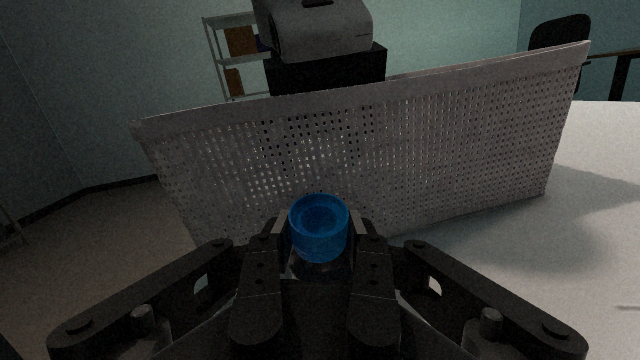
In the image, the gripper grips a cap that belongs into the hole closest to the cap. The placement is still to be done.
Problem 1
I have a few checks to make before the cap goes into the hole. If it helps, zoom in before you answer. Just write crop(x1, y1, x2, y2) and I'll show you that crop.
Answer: crop(280, 190, 410, 320)
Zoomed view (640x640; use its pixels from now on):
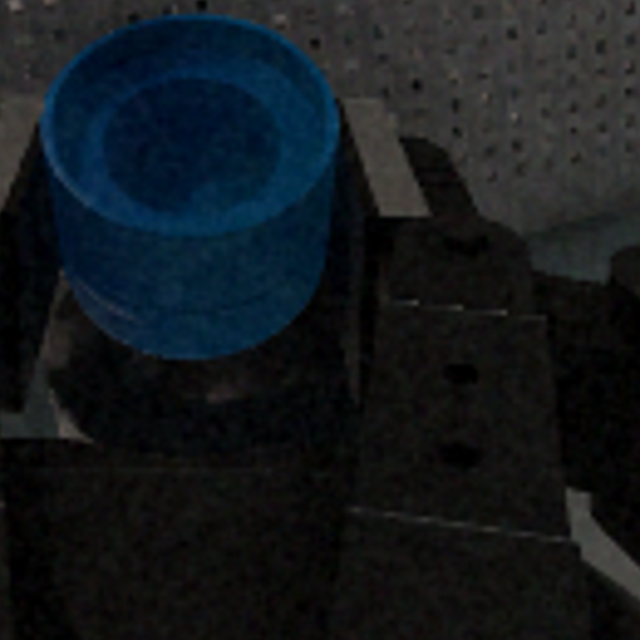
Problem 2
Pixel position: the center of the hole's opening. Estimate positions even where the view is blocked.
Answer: [253, 307]
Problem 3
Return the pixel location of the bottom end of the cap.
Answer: [195, 247]
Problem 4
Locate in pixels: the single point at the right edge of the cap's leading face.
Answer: [325, 231]
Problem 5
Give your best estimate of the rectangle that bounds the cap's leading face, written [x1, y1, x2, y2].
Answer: [63, 148, 324, 365]
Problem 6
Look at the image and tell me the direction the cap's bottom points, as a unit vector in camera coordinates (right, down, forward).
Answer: [0.02, 0.77, 0.63]
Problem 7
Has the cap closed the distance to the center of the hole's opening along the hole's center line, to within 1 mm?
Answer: no
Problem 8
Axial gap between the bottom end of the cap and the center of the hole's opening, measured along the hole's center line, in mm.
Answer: 13.3 mm
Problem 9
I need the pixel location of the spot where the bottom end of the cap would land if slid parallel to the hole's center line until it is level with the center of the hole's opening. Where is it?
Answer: [212, 333]
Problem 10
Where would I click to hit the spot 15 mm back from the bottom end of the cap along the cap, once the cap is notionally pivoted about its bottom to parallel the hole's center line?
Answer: [175, 144]
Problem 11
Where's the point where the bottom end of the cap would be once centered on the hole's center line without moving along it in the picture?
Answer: [237, 223]
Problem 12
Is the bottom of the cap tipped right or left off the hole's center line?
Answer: left
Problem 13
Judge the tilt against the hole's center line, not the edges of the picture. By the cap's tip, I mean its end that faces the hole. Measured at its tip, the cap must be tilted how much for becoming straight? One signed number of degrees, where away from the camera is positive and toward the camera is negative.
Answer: -19°
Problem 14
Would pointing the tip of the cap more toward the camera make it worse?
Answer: No
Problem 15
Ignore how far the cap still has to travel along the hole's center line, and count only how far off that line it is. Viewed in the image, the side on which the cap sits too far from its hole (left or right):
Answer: Left
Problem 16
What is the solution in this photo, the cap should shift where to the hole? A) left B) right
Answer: B
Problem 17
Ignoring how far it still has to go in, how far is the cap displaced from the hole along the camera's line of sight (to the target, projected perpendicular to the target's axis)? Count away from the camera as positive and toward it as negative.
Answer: -3.6 mm
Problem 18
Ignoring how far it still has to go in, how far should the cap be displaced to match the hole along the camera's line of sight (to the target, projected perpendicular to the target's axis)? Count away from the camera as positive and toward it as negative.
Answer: +3.6 mm
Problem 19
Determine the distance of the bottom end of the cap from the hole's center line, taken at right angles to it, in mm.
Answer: 6.9
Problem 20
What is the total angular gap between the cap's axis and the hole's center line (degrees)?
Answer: 20
